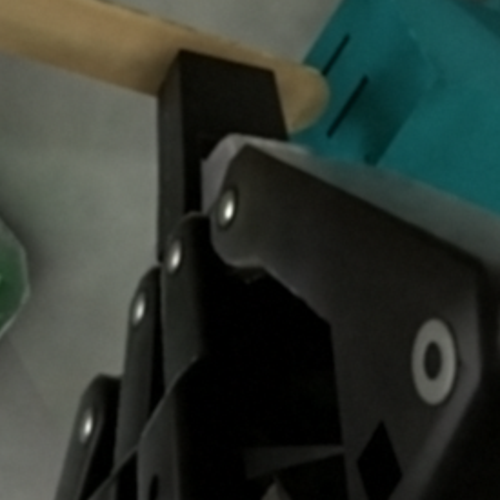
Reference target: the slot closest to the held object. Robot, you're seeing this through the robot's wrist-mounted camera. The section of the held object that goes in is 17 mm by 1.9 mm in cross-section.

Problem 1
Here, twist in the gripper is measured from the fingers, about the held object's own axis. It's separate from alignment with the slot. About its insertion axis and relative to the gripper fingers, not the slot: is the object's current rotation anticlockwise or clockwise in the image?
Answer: anticlockwise

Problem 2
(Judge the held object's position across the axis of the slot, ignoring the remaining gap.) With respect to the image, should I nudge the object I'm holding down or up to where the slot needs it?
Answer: up

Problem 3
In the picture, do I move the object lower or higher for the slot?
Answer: Move it higher in the picture.

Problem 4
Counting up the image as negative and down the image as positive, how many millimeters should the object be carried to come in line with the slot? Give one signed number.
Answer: -2.1 mm
